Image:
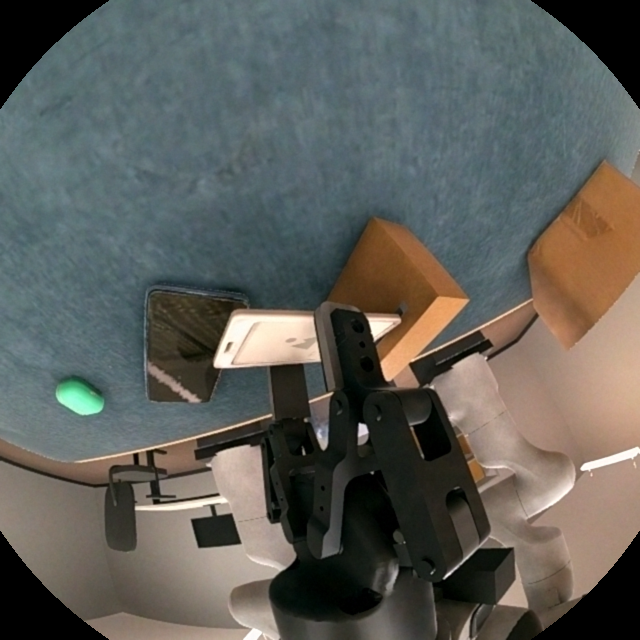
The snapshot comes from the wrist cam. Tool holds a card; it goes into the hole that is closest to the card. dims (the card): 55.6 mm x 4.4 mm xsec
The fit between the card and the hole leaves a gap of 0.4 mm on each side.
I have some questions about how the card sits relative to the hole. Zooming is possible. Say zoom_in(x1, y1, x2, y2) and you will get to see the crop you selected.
zoom_in(160, 160, 430, 430)
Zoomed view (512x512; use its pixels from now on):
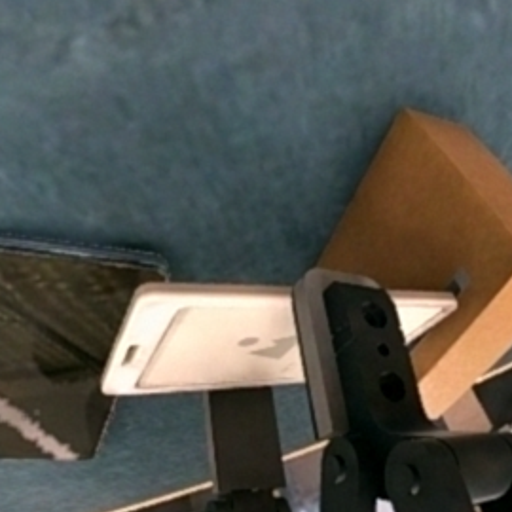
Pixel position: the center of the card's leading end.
(403, 339)
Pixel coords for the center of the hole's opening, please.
(412, 340)
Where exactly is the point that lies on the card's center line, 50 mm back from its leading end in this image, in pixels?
(272, 344)
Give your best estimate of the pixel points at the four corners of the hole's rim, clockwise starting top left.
(454, 277), (462, 290), (376, 392), (371, 380)
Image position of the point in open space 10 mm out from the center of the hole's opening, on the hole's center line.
(389, 342)
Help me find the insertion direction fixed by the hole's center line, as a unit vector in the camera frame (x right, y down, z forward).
[0.88, 0.00, 0.48]
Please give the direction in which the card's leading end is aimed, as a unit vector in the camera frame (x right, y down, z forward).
[0.84, 0.01, 0.54]
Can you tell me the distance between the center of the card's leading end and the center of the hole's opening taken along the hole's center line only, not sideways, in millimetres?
3.1 mm
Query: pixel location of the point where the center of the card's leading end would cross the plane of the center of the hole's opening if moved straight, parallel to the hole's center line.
(410, 338)
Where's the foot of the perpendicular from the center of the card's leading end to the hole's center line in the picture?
(405, 341)
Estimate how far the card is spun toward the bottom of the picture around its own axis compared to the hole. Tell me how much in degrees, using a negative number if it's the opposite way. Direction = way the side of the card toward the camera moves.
12
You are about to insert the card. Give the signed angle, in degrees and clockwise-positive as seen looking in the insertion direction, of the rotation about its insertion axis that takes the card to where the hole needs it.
-12°
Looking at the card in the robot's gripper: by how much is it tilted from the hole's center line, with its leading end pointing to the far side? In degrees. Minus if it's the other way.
4
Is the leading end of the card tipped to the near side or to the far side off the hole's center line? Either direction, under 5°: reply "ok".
ok
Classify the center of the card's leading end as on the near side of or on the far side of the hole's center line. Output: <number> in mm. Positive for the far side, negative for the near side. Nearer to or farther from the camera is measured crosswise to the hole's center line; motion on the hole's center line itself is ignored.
0.9
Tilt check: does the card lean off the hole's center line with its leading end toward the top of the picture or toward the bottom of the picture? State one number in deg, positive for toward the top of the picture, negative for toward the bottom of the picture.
0
